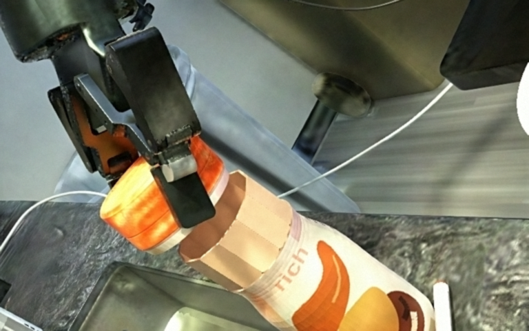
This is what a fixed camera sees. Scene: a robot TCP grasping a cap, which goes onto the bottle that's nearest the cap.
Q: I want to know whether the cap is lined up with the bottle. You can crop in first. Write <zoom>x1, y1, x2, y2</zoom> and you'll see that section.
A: <zoom>130, 121, 340, 331</zoom>
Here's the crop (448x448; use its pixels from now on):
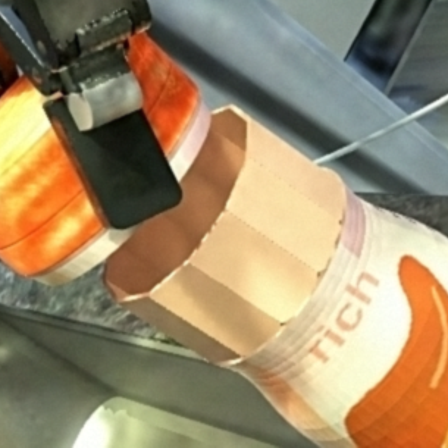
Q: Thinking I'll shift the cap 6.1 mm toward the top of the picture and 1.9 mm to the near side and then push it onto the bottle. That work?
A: No. Tilt the cap's back end 9 deg toward the bottom of the picture and 6 deg to the near side, pivoting on its leading end. Then make that move, and push it straight on.
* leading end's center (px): (125, 194)
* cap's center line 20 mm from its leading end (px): (74, 146)
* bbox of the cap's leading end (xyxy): [41, 105, 211, 286]
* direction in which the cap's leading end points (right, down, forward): [0.68, 0.67, 0.29]
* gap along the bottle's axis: 12.9 mm
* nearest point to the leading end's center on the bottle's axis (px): (139, 177)
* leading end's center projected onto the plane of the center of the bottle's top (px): (161, 217)
